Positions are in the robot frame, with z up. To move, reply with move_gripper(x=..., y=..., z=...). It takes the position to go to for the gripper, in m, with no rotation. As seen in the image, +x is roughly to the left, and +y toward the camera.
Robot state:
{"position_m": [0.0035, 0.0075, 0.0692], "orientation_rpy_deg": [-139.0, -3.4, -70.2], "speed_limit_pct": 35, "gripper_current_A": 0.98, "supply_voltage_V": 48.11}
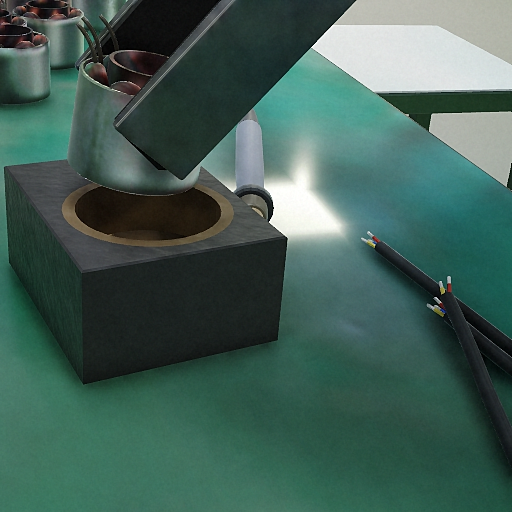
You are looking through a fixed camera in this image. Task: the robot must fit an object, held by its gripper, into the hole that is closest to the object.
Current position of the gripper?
[0.0035, 0.0075, 0.0692]
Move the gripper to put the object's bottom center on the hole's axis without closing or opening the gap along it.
move_gripper(x=-0.0027, y=0.0166, z=0.0692)
